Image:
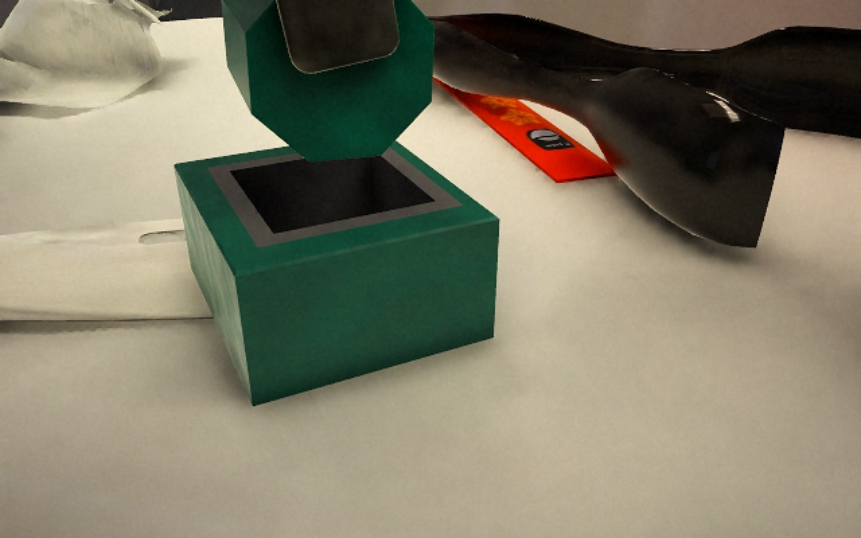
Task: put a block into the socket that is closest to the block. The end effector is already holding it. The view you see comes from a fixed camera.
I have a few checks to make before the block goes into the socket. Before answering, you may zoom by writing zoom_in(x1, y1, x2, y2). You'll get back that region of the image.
zoom_in(150, 0, 550, 400)
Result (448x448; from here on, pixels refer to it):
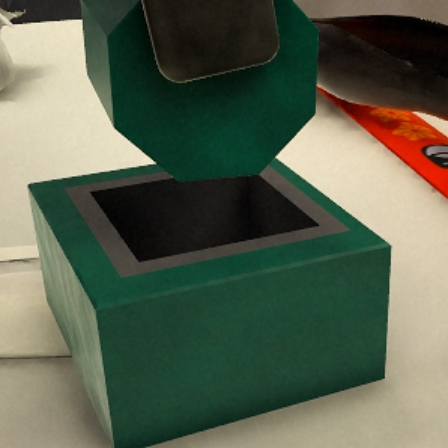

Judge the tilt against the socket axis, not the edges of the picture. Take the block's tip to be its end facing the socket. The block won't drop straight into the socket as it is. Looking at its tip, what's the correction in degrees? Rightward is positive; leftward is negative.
+2°
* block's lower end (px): (196, 146)
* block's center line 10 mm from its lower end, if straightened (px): (193, 99)
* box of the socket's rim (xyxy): [89, 165, 320, 262]

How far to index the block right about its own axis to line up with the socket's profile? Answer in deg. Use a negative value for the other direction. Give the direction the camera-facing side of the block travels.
+6

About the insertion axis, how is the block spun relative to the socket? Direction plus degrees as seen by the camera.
CW 6°

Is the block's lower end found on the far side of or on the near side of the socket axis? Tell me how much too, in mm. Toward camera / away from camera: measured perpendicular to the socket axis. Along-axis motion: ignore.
0 mm
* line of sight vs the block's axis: 71°
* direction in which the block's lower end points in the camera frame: [-0.04, 0.87, 0.49]
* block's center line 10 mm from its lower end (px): (195, 99)

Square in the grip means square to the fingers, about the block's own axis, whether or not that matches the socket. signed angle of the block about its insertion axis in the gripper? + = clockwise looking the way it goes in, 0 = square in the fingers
-5°

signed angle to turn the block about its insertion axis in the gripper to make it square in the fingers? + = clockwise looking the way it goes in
+5°
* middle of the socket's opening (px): (200, 208)

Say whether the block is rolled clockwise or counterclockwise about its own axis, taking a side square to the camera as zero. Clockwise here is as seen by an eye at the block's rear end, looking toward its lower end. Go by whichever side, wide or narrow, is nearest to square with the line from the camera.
counterclockwise
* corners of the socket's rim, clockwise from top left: (89, 191), (247, 165), (320, 225), (138, 262)
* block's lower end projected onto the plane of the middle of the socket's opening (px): (200, 208)
